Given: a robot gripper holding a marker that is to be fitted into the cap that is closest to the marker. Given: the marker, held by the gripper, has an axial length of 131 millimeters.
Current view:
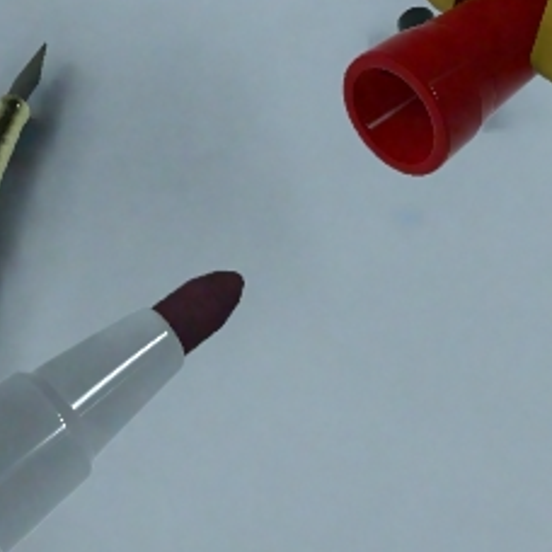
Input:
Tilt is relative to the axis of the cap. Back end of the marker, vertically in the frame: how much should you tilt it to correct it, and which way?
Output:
3°, down
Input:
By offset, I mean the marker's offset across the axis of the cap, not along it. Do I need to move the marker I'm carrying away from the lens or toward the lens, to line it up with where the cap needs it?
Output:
I need to move it away from the lens.
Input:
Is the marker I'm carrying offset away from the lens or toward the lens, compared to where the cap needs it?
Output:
It's offset toward the lens.
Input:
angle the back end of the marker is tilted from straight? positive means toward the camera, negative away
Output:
+5°
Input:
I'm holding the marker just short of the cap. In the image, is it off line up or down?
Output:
down
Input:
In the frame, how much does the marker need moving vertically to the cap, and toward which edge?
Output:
3 mm, toward the top edge
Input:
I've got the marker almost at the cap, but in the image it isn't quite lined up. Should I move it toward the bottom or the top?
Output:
top
